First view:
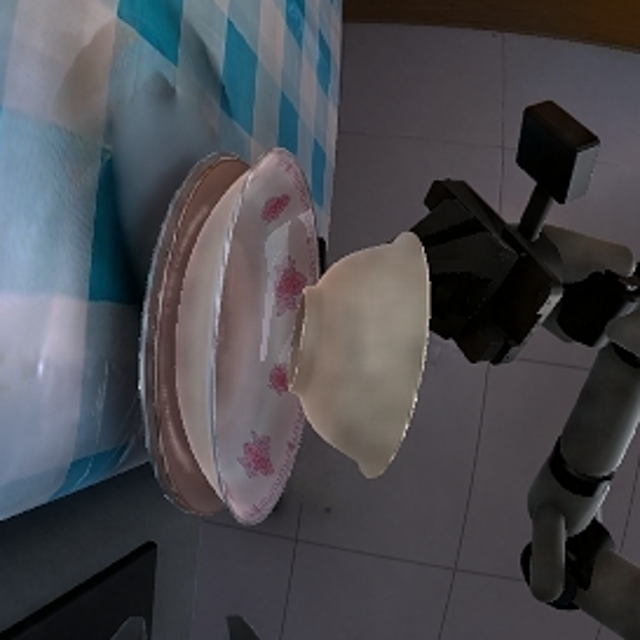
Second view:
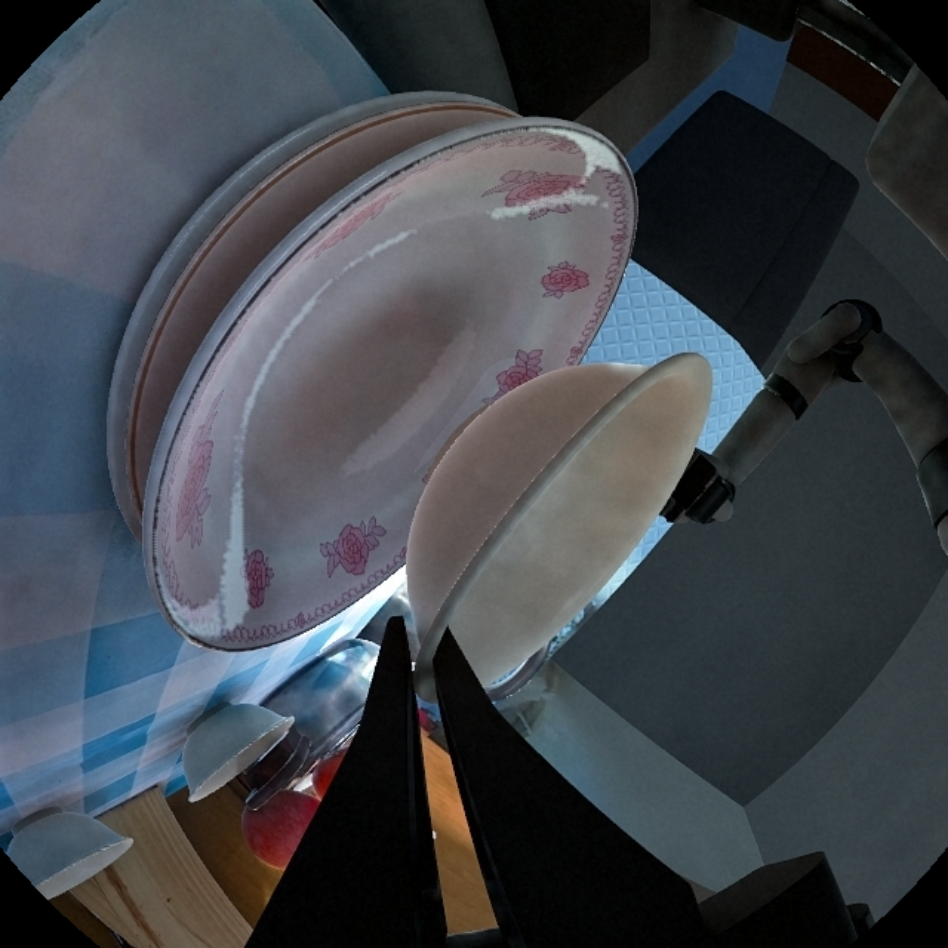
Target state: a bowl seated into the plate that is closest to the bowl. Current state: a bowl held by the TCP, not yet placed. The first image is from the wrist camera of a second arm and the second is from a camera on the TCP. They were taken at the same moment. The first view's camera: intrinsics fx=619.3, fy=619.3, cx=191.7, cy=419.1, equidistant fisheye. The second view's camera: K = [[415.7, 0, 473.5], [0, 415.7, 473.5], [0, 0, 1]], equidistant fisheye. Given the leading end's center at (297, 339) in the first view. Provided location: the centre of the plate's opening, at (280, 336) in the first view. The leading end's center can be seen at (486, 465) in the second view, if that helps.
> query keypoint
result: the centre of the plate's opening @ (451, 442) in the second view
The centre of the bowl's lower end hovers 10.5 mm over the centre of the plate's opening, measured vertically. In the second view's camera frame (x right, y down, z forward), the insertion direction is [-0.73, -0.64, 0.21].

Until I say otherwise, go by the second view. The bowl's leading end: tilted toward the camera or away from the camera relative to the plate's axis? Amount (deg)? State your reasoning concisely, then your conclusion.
If it were straight, the bowl would be seen about 78° from end-on
It's seen about 59° from end-on
Its tail end leans 78 - 59 = 19° toward the camera, so its leading end points away from the camera
=> 19° away
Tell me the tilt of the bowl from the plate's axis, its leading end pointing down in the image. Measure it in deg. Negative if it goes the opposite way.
1
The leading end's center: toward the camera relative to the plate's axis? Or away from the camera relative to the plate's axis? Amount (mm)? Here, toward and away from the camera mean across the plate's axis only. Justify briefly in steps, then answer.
The second view: leading end at (486, 465), plate at (451, 442)
The first view: leading end at (297, 339), plate at (280, 336)
Let g be the gap along the axis, d the offset away from the second view's camera, and s the offset downward in the second view
s ≈ -1.8 mm
In the second view it looks 12.9 mm out along the axis: 0.95 g + 0.3 d = 12.9
In the first view it looks 7.7 mm out along the axis: 0.97 g - 0.25 d + 0.03 s = 7.7
Solving: g = 10.5 mm, d = 9.7 mm
=> 9.7 mm away
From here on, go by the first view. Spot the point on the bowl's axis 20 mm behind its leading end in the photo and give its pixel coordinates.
(339, 346)
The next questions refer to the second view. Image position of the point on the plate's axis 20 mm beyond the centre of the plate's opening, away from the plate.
(502, 486)
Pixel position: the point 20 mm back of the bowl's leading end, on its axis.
(532, 503)
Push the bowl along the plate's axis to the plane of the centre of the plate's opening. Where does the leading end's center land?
(462, 444)
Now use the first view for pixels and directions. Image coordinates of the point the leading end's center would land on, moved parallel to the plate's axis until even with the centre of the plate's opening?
(274, 336)
